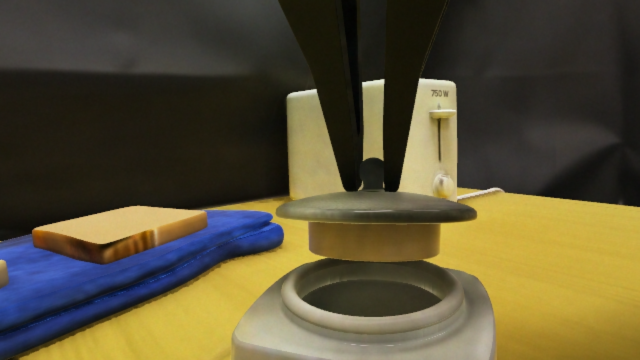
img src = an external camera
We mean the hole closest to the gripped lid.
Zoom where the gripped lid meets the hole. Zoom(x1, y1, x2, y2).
zoom(250, 40, 570, 360)
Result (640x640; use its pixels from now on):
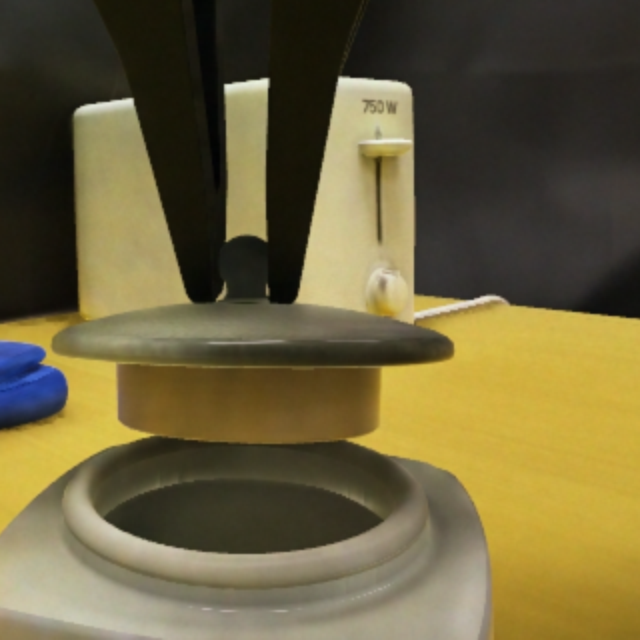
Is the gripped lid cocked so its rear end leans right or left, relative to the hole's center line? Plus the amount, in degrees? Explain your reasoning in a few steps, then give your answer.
Bottom at [246, 422]
20 mm back along its center line: [246, 282]
If it were straight, that would be at [243, 283]
The difference has a component of 3.3 px right
At about 7.14 px/mm, that's 3.3 / 7.14 = 0.5 mm
Its rear end leans asin(0.5 / 20) = 1° that way, so its bottom points left
Final answer: right, 1°
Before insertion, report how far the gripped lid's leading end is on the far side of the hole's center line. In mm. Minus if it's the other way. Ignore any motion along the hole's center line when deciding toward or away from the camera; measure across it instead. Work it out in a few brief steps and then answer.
Bottom at [246, 422], hole at [238, 480]
Gap along the axis ≈ 5.9 mm
Pushed straight in, it lands at [246, 462]
Its miss has a component of 17.1 px away from the camera
Scale that way ≈ 2.65 px/mm
Offset = 17.1 / 2.65 = 6.5 mm
Final answer: 6.5
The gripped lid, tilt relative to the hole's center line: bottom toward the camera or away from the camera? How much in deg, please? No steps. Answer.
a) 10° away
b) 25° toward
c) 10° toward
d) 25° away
c
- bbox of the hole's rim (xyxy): [88, 431, 395, 549]
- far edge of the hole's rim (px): [238, 431]
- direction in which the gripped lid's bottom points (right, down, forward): [-0.01, 1.00, -0.04]
